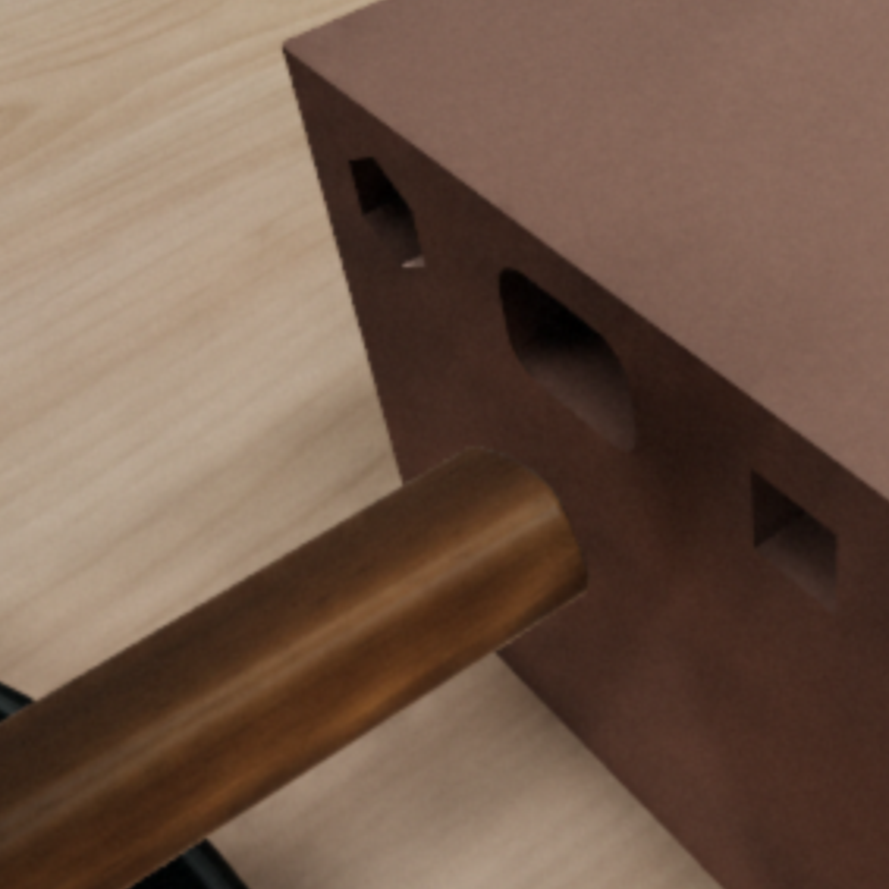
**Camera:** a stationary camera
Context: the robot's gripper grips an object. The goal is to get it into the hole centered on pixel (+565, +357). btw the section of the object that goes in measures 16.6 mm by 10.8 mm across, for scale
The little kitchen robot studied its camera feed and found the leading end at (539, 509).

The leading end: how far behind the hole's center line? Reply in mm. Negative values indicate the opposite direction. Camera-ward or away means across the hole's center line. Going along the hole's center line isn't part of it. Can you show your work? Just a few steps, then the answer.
Leading end at (539, 509), hole at (565, 357)
Gap along the axis ≈ 11.9 mm
Pushed straight in, it lands at (652, 438)
Its miss has a component of 32.7 px toward the viewer
Scale that way ≈ 4.55 px/mm
Offset = 32.7 / 4.55 = 7.2 mm
Final answer: -7.2
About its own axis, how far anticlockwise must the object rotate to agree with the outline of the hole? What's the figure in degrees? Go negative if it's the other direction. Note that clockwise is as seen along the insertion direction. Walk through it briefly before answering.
Across its leading end, its midline runs from (520, 456) to (558, 560)
Matched to the hole, that would run from (531, 465) to (547, 552)
So it's rolled about 18° anticlockwise
Final answer: -18
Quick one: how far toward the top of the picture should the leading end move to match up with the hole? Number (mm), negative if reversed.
9.9
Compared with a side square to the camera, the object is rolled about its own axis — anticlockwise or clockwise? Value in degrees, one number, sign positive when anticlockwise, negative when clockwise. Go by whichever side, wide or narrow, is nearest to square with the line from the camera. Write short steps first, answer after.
Across its leading end, its midline runs from (520, 456) to (558, 560)
Square to the camera, that would run from (505, 455) to (574, 564)
So it's rolled about 33° clockwise
Final answer: -33
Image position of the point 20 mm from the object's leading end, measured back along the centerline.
(325, 643)
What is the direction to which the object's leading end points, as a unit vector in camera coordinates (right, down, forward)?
[0.75, -0.47, 0.46]
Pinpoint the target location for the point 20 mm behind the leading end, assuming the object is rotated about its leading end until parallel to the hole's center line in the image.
(326, 645)
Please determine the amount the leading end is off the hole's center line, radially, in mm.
12.2 mm
